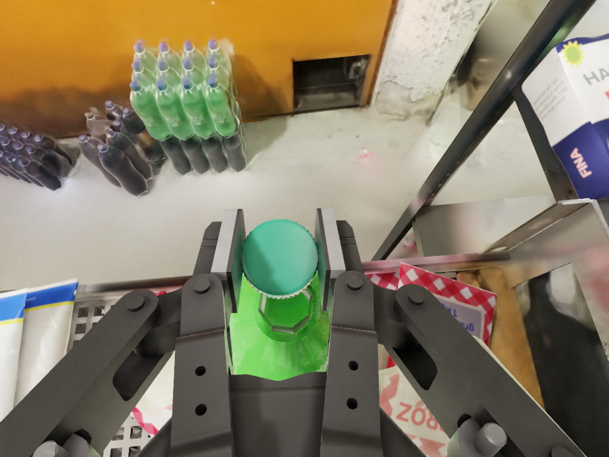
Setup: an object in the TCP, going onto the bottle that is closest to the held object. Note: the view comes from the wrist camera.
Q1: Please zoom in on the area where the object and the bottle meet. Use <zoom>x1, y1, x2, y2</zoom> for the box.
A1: <zoom>160, 150, 360, 350</zoom>
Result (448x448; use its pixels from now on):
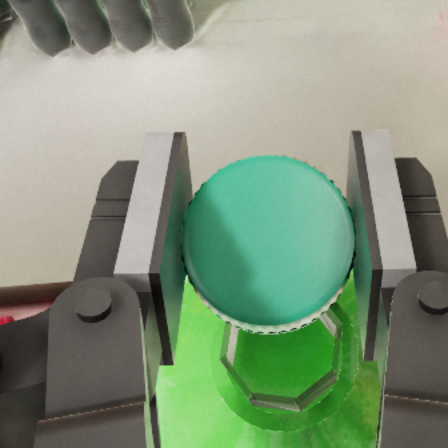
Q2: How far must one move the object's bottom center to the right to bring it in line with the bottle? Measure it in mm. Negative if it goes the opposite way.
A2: 2
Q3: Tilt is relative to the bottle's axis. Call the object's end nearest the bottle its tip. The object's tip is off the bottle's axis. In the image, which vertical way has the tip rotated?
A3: Up
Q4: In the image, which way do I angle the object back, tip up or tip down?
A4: Tip down
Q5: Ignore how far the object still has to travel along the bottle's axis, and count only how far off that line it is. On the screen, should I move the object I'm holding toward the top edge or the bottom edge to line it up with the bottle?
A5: bottom
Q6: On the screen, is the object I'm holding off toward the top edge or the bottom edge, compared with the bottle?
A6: top
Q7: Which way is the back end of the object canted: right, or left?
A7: It's canted right.
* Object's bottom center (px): x=270, y=250
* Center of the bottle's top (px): x=281, y=341
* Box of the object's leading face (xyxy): [188, 171, 351, 334]
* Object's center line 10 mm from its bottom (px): x=269, y=243
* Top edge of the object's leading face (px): x=272, y=171
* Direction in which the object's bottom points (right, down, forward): [-0.05, 0.23, 0.97]
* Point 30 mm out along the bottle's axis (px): x=274, y=309
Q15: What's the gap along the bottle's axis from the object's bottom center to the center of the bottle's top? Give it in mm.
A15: Unclear when looking along the axis: about 14 to 32 mm. A side view would settle it.
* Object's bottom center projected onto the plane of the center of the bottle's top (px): x=274, y=274
